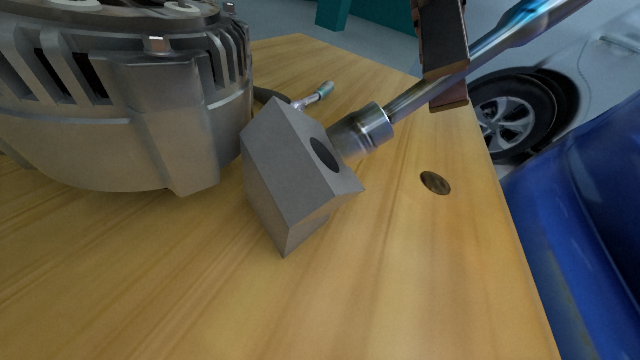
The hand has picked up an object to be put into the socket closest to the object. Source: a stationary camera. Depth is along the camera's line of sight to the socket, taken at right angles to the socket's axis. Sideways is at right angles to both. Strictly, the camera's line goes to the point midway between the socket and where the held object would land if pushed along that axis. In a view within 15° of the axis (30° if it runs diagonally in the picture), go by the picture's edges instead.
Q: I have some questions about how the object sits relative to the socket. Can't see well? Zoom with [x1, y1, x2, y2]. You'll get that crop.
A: [250, 0, 500, 250]
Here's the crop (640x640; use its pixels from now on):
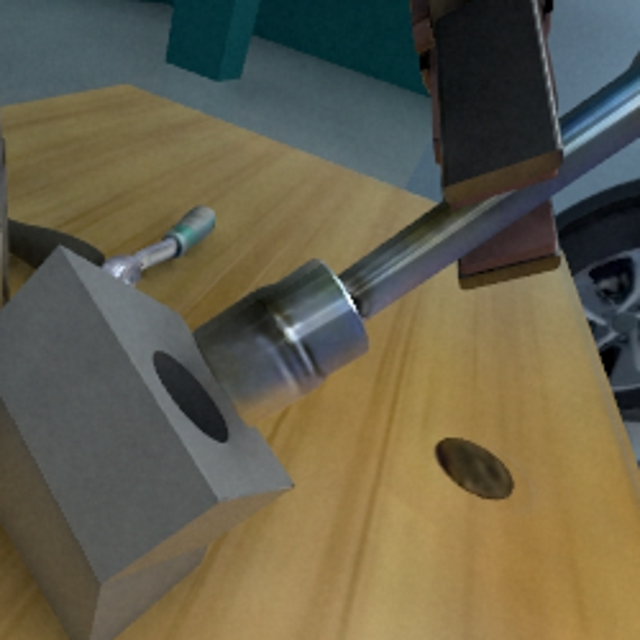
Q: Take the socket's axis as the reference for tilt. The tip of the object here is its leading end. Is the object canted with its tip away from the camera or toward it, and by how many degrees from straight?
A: Tip toward the camera, 7°
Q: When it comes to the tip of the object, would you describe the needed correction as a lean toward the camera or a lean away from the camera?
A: Away
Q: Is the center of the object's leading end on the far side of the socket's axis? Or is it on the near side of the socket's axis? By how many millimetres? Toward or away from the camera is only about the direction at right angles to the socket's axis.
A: Unclear from this view: somewhere between 5.0 mm to the near side and 6.0 mm to the far side. I'd look again from closer, or from another side.
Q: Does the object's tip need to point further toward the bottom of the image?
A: Yes
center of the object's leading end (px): (222, 379)
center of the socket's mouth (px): (192, 396)
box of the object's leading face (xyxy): [191, 331, 251, 428]
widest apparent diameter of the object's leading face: 113 px
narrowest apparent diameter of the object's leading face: 11 px
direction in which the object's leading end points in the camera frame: [-0.83, 0.49, 0.25]
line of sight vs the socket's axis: 74 deg
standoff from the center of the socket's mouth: 8.9 mm
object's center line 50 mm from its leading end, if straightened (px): (384, 247)
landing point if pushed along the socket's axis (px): (197, 399)
